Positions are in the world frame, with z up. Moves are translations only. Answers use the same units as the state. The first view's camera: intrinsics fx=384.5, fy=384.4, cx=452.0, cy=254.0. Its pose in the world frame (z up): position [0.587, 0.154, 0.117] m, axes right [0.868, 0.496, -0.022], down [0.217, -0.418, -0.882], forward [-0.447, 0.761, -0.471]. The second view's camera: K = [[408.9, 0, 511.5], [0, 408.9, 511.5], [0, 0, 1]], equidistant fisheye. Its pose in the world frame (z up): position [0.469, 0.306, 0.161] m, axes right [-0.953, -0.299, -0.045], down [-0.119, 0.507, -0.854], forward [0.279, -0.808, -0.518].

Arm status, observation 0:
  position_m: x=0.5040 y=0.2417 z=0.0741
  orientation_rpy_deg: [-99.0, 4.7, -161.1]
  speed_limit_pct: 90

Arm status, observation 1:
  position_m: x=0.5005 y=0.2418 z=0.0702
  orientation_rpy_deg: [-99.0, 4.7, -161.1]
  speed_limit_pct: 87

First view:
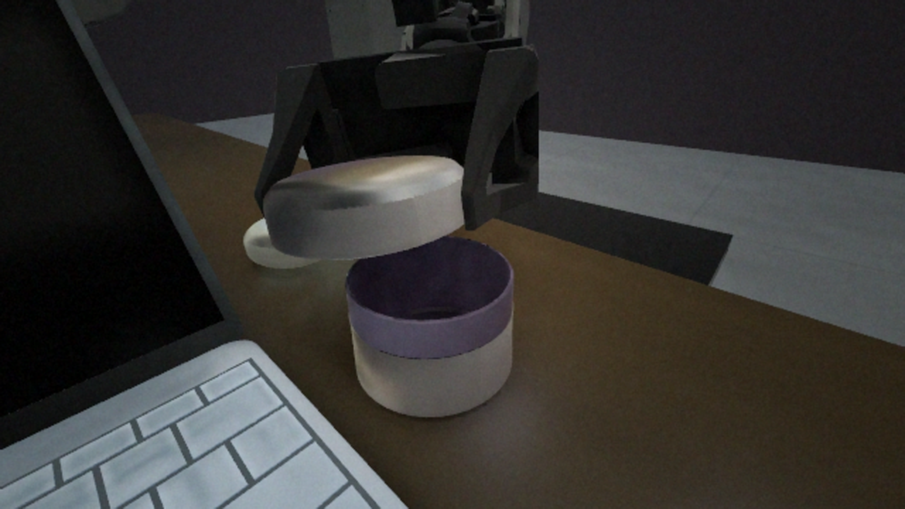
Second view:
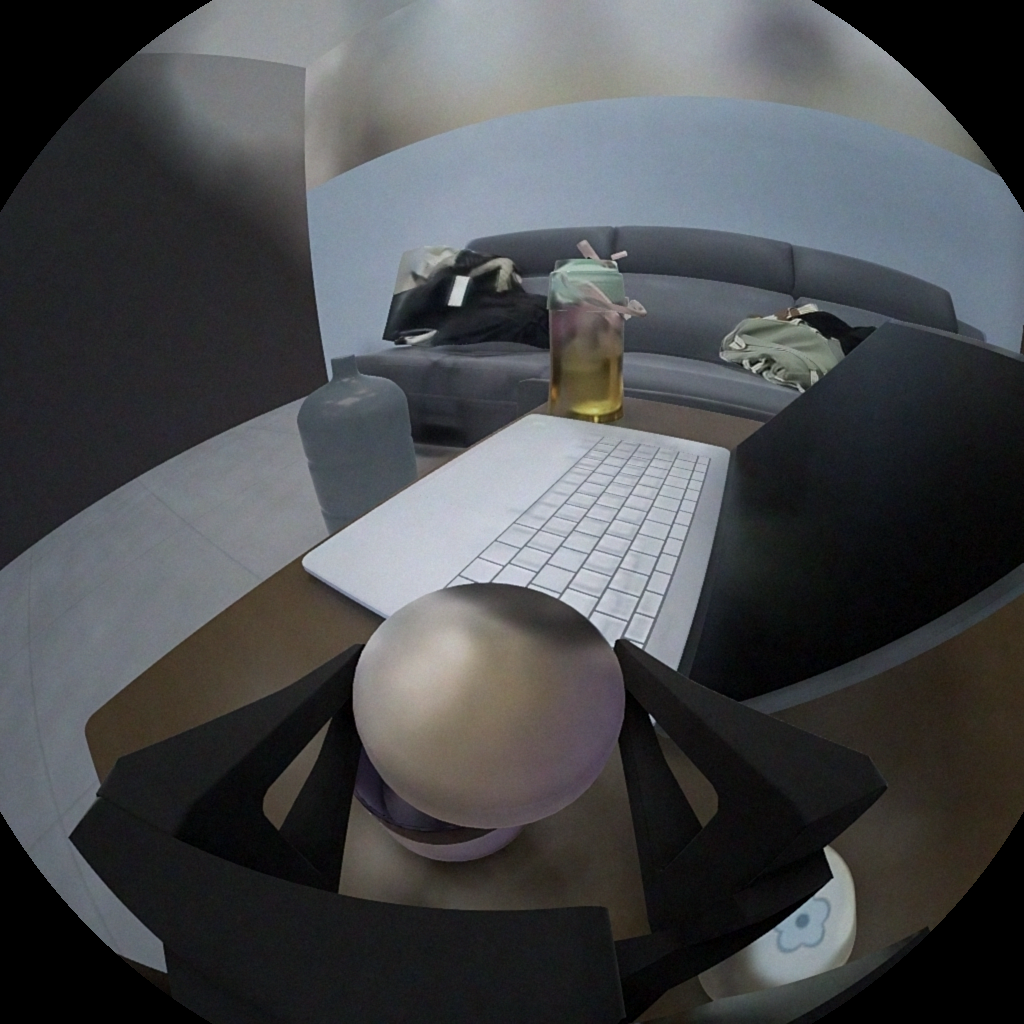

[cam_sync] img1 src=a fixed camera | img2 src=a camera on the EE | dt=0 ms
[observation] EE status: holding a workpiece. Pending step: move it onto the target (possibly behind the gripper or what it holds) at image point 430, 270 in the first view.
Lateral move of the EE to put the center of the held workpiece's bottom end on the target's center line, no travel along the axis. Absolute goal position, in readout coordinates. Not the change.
x=0.5184 y=0.2487 z=0.0702
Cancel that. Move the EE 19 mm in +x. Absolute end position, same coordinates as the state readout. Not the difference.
x=0.5195 y=0.2418 z=0.0702
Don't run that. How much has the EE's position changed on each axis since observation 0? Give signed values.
x=-0.0035 y=0.0001 z=-0.0039
